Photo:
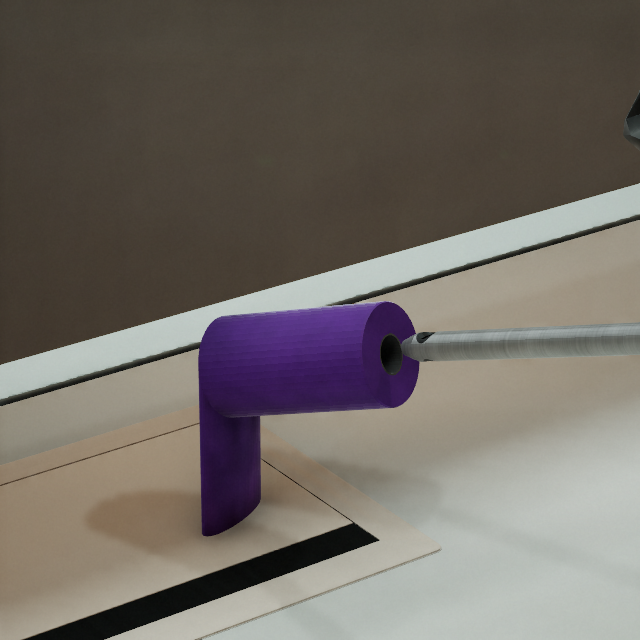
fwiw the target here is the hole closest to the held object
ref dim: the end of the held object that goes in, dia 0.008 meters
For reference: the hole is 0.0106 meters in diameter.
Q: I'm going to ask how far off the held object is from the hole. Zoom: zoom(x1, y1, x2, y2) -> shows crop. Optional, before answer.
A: zoom(340, 290, 510, 460)
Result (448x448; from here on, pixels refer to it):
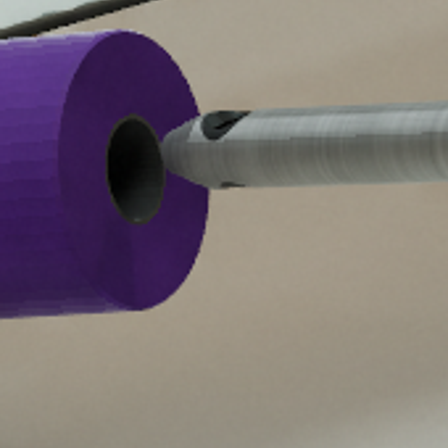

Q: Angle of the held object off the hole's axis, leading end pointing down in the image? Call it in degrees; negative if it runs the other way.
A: -1

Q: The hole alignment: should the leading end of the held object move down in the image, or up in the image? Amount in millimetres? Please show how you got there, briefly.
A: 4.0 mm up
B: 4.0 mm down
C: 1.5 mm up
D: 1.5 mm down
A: Leading end at x=175, y=151, hole at x=135, y=169
Gap along the axis ≈ 7.7 mm
Pushed straight in, it lands at x=112, y=156
Its miss has a component of 14.7 px up in the image
Scale that way ≈ 9.65 px/mm
Offset = 14.7 / 9.65 = 1.5 mm
Answer: D

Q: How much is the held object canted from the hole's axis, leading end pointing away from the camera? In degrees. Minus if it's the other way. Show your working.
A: Leading end at x=175, y=151
30 mm back along its center line: x=379, y=144
If it were straight, that would be at x=427, y=132
The difference has a component of 40.0 px toward the camera
At about 5.12 px/mm, that's 40.0 / 5.12 = 7.8 mm
Its rear end leans asin(7.8 / 30) = 15° that way, so its leading end points away from the camera
Answer: 15

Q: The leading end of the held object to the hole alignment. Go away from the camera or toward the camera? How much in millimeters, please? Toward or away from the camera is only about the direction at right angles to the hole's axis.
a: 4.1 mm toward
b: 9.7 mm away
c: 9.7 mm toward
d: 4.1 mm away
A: d

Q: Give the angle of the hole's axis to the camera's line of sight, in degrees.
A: 57 deg

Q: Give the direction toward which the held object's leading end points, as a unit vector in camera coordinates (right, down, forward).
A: [-0.65, 0.03, 0.76]

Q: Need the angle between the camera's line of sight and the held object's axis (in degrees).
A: 42 deg

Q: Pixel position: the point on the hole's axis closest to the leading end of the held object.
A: x=197, y=164
